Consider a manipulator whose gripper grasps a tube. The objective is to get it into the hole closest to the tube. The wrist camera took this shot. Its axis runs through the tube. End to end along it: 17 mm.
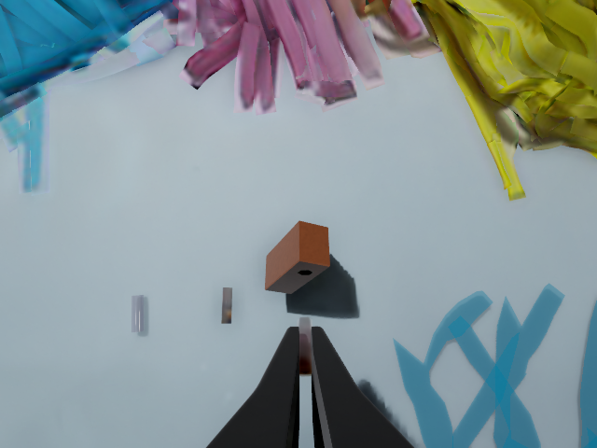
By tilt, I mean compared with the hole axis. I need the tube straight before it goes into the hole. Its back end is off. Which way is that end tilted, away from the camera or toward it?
Toward the camera.
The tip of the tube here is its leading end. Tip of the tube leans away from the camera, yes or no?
Yes
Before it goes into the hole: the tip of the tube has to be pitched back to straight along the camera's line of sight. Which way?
Toward the lens
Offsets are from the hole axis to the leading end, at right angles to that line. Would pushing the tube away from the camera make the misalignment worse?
No
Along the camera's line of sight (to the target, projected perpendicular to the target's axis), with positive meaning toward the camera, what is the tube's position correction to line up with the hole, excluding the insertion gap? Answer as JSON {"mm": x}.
{"mm": -7.9}
